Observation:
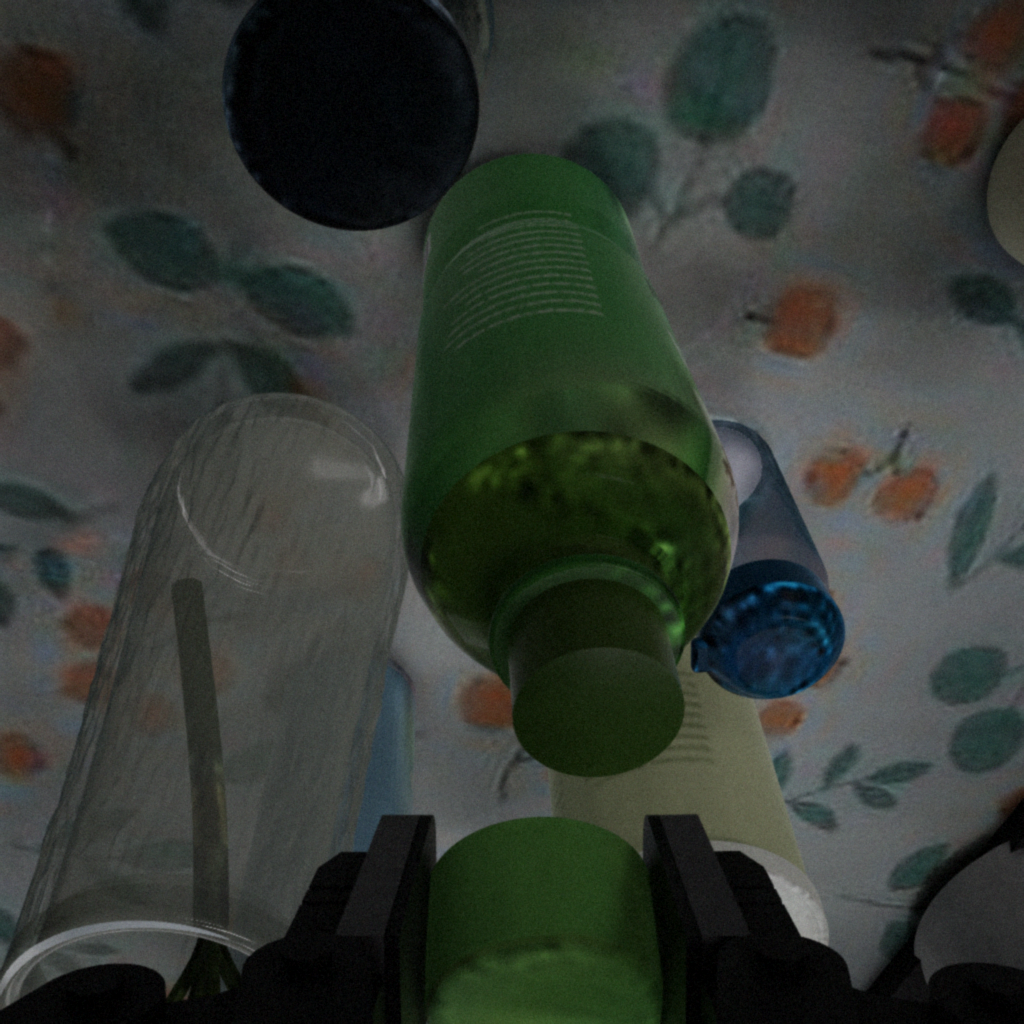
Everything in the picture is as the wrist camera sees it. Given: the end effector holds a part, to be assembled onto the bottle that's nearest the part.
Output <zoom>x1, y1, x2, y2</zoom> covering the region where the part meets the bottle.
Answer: <zoom>280, 514, 790, 1024</zoom>
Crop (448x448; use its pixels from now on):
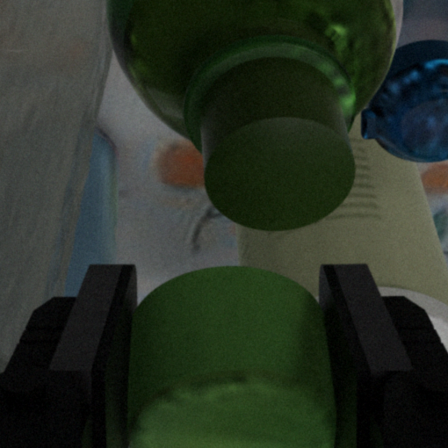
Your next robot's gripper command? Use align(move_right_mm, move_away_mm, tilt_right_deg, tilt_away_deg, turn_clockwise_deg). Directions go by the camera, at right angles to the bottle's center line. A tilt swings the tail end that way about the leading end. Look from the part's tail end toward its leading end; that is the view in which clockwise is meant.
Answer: align(11.0, -2.7, 1, -2, 0)
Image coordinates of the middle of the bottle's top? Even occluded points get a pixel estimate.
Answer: (279, 176)
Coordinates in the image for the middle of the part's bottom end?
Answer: (227, 331)
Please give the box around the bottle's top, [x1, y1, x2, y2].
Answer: [203, 117, 355, 231]
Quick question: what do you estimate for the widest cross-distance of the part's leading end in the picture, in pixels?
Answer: 196 px
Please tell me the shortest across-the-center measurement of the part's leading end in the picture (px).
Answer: 125 px
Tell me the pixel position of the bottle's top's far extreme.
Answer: (284, 231)
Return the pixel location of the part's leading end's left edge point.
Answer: (130, 339)
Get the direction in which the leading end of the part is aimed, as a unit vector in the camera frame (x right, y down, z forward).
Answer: [-0.03, -0.56, 0.83]
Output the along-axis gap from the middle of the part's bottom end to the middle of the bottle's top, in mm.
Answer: 29.0 mm
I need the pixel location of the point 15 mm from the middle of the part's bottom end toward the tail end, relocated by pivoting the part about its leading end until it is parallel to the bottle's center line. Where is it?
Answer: (233, 420)
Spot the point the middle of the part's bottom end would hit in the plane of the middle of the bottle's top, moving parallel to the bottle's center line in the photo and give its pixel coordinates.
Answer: (217, 195)
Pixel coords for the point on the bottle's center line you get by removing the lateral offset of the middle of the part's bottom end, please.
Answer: (299, 311)
